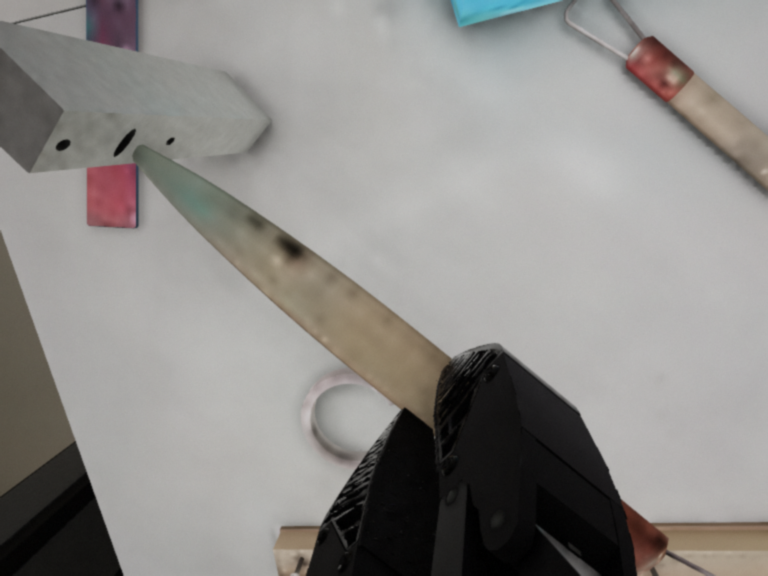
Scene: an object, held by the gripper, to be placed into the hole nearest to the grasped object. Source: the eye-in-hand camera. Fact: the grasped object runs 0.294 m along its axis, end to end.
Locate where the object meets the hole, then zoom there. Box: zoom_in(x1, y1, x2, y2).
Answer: zoom_in(90, 90, 280, 280)
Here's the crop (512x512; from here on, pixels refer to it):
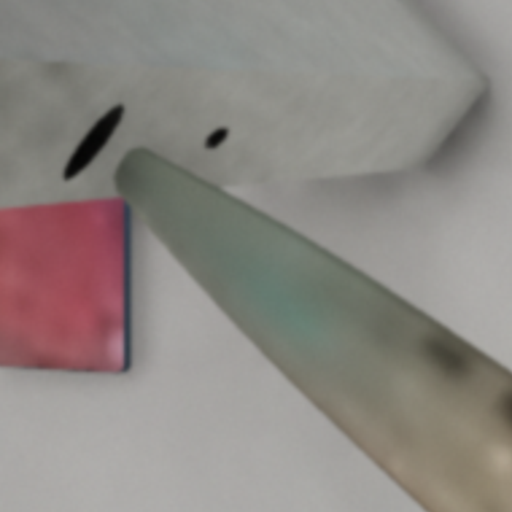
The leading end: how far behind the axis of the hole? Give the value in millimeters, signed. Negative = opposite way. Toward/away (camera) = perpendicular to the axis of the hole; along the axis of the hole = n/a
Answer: -2
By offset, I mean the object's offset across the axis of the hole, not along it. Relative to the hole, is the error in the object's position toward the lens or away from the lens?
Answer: Toward the lens
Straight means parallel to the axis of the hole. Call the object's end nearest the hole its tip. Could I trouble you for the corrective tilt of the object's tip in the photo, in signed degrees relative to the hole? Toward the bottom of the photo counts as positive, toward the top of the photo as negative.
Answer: -6.1°
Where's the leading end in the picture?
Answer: (122, 163)
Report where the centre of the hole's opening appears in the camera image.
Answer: (93, 142)
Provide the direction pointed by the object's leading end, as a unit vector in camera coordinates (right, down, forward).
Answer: [-0.77, -0.63, -0.10]
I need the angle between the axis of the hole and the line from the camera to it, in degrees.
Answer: 63.5
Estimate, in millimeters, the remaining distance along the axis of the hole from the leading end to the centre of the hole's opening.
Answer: 5 mm
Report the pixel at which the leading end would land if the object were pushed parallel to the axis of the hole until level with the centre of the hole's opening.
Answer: (90, 132)
